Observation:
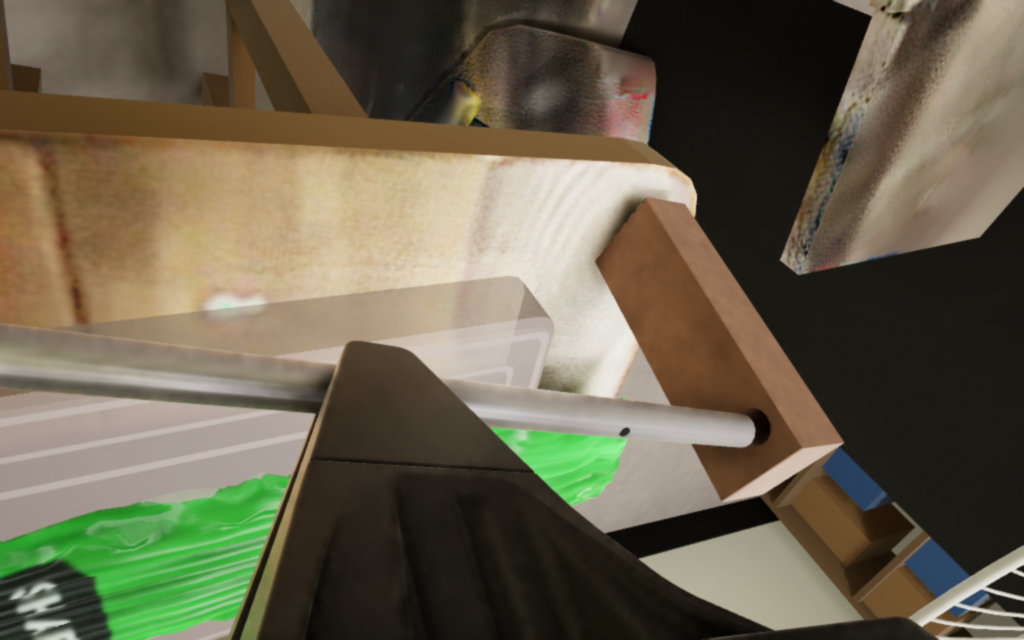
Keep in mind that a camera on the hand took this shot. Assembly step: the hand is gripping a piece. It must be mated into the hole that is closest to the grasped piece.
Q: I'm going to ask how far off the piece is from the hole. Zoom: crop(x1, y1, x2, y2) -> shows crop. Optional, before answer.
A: crop(650, 360, 780, 490)
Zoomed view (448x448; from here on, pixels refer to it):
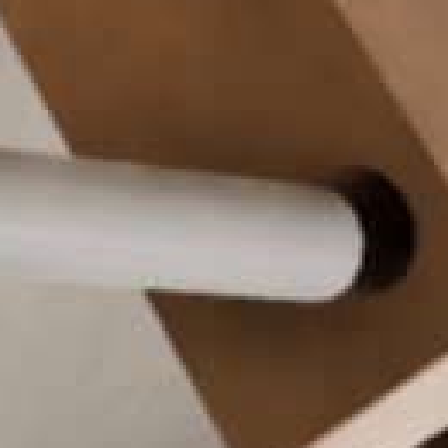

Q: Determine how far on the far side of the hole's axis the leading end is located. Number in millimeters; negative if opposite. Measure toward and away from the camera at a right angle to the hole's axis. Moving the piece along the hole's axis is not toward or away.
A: -1.8

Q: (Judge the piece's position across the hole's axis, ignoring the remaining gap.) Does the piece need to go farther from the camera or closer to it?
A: Farther from the camera, by 1.8 mm.

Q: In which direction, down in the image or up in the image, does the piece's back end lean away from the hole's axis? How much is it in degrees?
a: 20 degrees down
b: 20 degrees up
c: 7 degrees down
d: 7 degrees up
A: d

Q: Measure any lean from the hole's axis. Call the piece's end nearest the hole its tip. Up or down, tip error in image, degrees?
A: Down 7°

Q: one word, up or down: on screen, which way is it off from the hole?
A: down

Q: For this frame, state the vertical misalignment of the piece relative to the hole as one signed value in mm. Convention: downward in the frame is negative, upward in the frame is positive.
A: -0.8 mm
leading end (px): (323,244)
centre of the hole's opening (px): (358,230)
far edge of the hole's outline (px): (304,235)
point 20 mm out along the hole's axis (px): (169,249)
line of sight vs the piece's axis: 37 degrees
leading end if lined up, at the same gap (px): (299,236)
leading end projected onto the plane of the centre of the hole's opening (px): (382,238)
